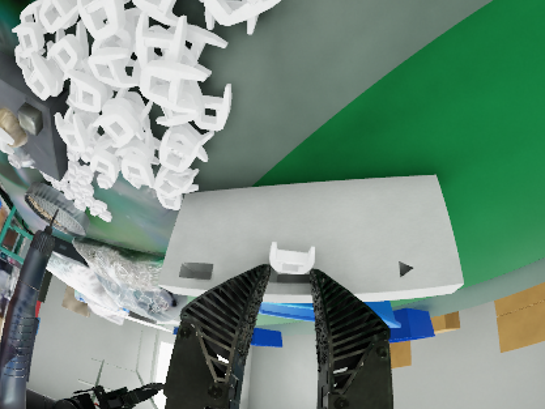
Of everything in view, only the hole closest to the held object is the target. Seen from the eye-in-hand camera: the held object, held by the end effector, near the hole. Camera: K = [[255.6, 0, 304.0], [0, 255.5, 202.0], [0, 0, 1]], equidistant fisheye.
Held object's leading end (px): (290, 268)
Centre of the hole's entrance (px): (290, 273)
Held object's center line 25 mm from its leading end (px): (292, 253)
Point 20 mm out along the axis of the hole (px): (282, 261)
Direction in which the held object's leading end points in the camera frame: [-0.10, 0.53, 0.84]
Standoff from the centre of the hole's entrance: 4.6 mm
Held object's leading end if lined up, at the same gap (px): (288, 271)
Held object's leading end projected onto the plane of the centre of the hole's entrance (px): (291, 270)
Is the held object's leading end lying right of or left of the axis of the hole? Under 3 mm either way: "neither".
neither
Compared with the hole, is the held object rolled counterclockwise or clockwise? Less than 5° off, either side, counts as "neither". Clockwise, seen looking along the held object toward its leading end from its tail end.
neither
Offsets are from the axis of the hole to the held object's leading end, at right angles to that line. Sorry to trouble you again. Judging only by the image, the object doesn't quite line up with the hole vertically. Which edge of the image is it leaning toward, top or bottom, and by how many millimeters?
Top, 1.8 mm
